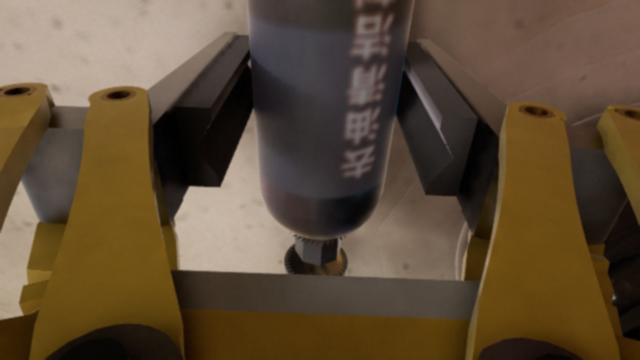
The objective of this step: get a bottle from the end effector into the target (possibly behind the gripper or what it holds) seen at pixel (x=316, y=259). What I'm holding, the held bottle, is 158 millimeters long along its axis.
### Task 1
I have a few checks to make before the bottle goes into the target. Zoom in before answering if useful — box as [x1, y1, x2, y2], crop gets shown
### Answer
[220, 110, 450, 340]
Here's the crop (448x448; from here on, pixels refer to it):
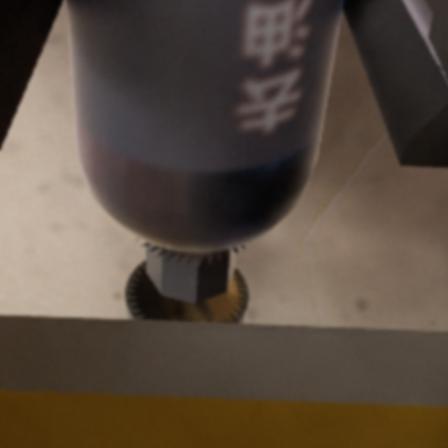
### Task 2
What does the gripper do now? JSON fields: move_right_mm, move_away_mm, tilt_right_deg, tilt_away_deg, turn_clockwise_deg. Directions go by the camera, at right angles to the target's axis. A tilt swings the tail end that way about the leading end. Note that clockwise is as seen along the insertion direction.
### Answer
{"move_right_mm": -0.7, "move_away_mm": -0.2, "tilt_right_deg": 0, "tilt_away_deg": -1, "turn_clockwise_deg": 0}
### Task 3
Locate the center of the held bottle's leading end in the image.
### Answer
x=191, y=270
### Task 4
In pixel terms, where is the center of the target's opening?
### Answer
x=187, y=291
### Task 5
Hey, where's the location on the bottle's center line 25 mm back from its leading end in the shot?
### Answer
x=195, y=187
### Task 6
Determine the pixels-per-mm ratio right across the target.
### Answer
4.2
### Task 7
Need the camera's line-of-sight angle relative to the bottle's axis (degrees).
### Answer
45
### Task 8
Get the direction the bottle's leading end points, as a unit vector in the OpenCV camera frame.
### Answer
[-0.04, 0.82, 0.58]
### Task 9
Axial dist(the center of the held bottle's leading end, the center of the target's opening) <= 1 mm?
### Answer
No
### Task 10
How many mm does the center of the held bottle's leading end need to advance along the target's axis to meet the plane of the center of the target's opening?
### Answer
7.3 mm
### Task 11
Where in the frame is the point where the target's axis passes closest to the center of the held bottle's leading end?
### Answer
x=188, y=270
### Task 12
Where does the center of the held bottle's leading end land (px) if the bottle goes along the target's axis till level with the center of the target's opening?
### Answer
x=190, y=291
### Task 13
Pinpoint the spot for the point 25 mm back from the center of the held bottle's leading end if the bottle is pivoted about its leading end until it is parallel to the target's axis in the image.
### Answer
x=194, y=188
